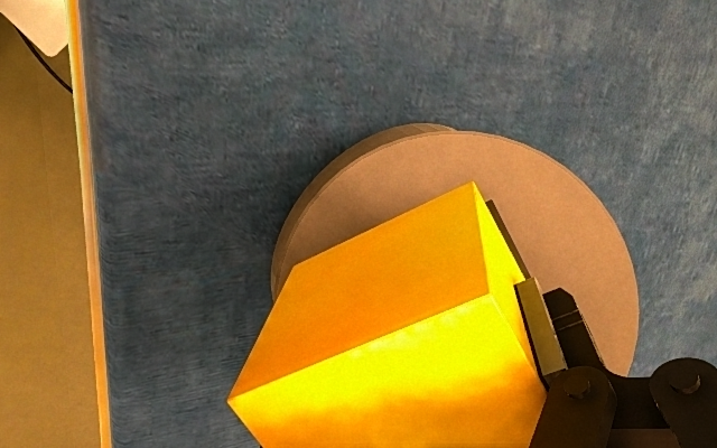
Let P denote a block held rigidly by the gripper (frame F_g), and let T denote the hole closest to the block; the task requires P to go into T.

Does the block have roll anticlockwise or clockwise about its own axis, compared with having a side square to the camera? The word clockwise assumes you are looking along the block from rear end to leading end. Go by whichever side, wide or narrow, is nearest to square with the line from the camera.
anticlockwise
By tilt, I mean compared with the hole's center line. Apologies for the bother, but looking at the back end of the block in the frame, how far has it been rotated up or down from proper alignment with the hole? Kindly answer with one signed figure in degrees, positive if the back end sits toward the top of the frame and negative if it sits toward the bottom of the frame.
-23°
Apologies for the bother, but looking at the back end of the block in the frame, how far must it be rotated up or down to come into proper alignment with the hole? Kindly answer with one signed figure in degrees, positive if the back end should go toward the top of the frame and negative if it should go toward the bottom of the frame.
+23°
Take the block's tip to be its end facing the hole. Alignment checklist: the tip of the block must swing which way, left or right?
left
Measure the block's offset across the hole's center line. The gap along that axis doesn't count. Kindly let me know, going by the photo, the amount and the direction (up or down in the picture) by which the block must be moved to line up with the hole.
Down, 8.7 mm
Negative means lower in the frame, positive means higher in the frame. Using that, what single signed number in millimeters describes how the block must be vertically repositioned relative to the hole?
-8.7 mm
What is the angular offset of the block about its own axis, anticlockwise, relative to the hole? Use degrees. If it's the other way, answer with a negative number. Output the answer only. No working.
1
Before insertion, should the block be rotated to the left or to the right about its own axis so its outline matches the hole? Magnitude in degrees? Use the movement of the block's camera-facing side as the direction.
1 degree right
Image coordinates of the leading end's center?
(426,305)
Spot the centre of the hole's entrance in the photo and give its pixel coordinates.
(453,313)
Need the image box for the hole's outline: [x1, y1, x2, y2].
[339, 199, 568, 425]
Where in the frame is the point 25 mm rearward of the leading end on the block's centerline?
(424,348)
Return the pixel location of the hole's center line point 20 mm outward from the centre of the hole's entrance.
(459,322)
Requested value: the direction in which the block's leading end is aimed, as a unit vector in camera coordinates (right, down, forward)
[0.13, -0.41, 0.90]
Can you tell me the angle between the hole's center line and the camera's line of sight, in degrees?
12
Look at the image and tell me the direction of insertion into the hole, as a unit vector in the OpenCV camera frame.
[0.05, -0.02, 1.00]
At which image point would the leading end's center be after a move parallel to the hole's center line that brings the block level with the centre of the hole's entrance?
(420,291)
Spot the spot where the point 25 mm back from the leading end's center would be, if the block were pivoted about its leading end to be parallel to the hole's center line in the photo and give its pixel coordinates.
(432,318)
